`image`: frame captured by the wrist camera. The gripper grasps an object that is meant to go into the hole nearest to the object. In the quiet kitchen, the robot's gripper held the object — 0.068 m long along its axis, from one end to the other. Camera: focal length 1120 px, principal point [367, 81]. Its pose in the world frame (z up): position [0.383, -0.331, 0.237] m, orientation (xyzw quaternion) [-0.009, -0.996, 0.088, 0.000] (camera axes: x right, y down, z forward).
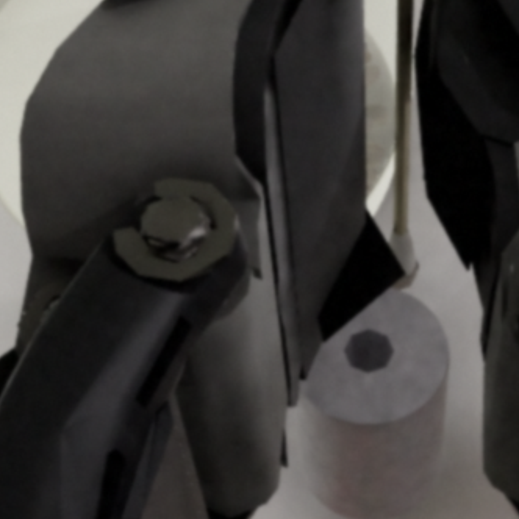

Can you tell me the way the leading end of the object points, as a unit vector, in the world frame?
[0.00, 0.58, -0.81]

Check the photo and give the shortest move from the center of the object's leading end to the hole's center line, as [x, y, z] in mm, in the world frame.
[4.8, -4.1, -2.9]

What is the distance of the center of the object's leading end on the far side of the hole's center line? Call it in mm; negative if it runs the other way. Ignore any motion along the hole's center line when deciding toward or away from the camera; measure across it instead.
-5

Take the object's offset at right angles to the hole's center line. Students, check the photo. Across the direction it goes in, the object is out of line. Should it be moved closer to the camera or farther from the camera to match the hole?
Farther

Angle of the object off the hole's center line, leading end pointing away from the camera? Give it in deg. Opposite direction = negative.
-1
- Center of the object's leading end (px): [399, 283]
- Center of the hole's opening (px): [368, 350]
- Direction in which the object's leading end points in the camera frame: [0.01, 0.72, 0.70]
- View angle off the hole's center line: 31°
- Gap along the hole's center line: 27 mm
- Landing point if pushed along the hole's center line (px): [397, 376]
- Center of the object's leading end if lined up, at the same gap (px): [367, 256]
